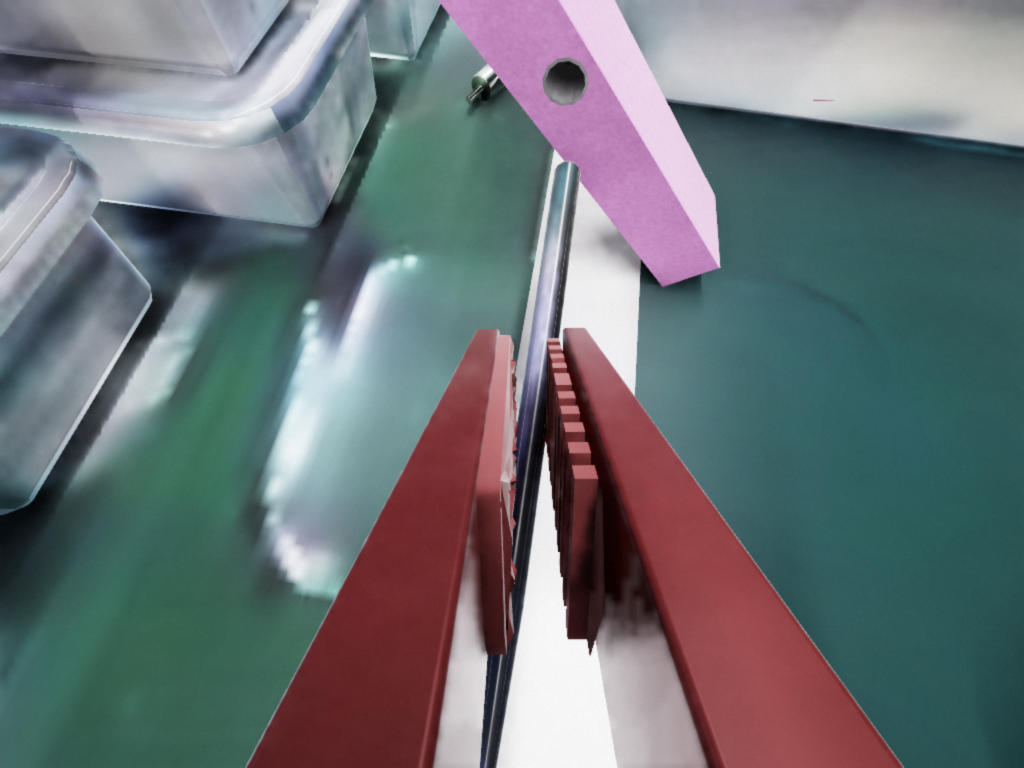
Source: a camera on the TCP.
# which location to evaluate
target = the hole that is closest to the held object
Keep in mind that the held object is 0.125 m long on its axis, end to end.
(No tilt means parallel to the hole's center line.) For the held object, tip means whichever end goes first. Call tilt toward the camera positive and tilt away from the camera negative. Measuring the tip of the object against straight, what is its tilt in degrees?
+12°
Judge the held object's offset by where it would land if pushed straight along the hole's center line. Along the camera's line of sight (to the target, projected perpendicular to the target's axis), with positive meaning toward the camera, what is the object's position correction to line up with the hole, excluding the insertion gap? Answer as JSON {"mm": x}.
{"mm": 3.5}
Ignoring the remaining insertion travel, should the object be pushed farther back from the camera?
No.
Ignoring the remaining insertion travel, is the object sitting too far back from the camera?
Yes.
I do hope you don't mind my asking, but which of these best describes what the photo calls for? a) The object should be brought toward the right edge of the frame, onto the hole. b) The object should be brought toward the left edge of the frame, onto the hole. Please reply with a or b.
b
